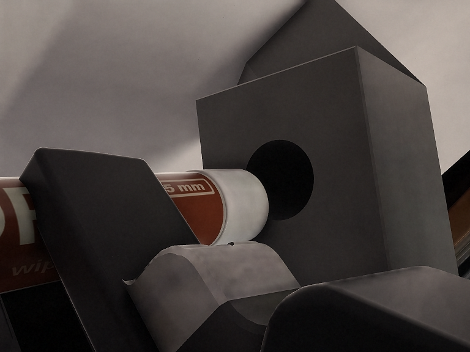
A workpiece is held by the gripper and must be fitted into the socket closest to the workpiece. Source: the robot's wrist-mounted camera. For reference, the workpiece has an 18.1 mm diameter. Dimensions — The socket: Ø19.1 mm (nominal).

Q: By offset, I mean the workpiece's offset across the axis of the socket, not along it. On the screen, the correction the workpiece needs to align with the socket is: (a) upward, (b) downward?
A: (a) upward
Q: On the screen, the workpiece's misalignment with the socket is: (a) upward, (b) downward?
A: (b) downward
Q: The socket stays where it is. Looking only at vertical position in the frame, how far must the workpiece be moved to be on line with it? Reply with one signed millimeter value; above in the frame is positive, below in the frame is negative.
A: +6 mm
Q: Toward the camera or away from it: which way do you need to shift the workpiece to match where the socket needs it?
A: Toward
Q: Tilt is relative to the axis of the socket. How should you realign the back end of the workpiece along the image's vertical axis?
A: Tilt it up
